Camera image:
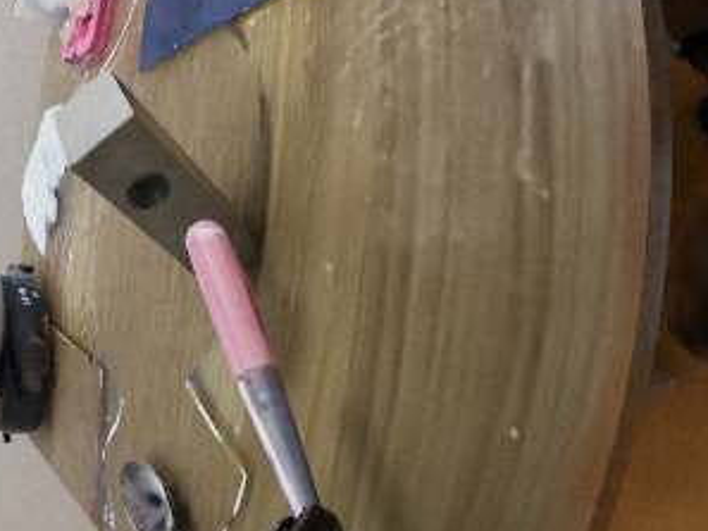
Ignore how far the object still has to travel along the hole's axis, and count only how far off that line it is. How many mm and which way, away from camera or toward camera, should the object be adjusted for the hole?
8 mm away from the camera.
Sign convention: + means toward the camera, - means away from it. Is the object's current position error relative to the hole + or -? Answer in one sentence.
The error is +.
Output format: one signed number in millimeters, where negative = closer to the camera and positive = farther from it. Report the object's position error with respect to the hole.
-8
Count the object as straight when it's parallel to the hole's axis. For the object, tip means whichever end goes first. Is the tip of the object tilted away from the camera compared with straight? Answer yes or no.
no
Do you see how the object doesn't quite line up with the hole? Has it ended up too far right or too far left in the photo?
It's ended up too far right.
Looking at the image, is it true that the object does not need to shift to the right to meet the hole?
Yes
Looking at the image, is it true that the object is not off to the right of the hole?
No
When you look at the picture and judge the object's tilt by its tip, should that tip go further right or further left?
The tip should go further left.
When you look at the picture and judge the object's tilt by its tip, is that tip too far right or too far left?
The tip is too far right.
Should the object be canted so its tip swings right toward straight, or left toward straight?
Left
